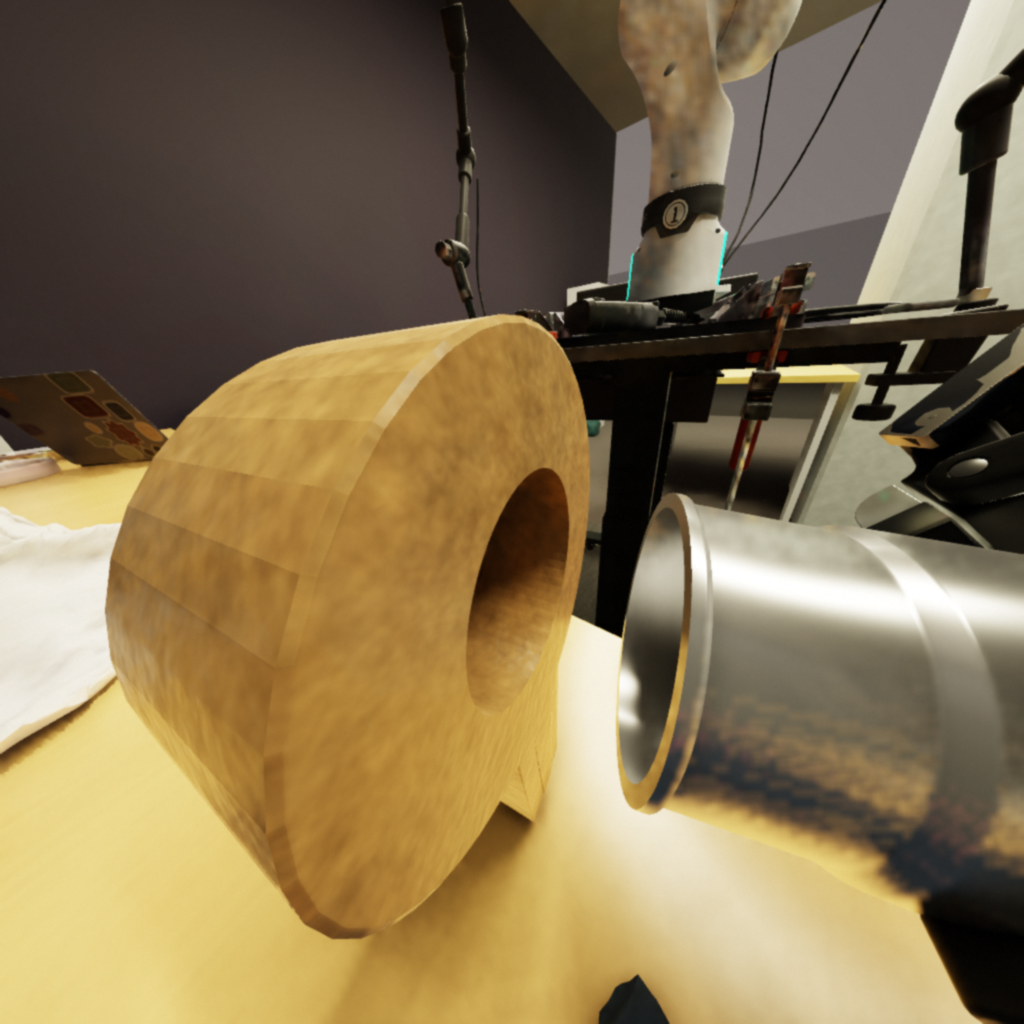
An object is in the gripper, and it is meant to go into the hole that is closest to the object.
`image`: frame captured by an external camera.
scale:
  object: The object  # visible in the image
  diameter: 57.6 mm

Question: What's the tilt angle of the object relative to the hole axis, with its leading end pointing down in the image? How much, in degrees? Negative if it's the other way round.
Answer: 1
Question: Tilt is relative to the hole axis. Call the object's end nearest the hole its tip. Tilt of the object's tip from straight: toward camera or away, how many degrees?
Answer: Toward, 10°
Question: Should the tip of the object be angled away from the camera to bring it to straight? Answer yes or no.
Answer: yes
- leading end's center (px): (642, 627)
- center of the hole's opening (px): (534, 584)
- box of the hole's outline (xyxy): [466, 468, 568, 715]
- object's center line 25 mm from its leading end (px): (783, 665)
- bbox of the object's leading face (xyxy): [616, 493, 691, 809]
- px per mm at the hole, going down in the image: 4.1
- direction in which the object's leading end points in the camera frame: [-0.95, -0.18, 0.27]
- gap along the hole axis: 26 mm
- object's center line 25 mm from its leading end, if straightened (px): (796, 672)
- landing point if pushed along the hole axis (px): (530, 595)
